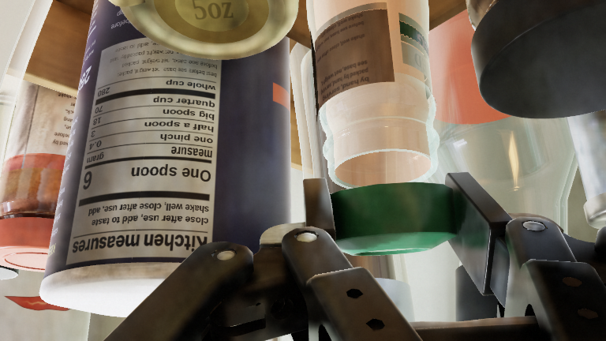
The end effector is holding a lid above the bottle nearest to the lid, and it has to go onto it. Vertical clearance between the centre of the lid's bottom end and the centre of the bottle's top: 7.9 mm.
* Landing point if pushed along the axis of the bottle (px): (383, 172)
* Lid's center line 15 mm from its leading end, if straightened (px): (389, 242)
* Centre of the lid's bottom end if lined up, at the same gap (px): (384, 195)
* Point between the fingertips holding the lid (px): (383, 202)
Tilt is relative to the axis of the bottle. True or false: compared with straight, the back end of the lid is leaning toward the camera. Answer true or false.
false
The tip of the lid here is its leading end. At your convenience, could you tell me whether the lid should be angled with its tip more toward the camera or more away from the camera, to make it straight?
Away
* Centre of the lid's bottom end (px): (385, 195)
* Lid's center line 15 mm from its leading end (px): (389, 243)
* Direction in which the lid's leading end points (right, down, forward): [-0.06, -0.97, 0.23]
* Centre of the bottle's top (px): (382, 172)
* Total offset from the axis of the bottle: 0.3 mm
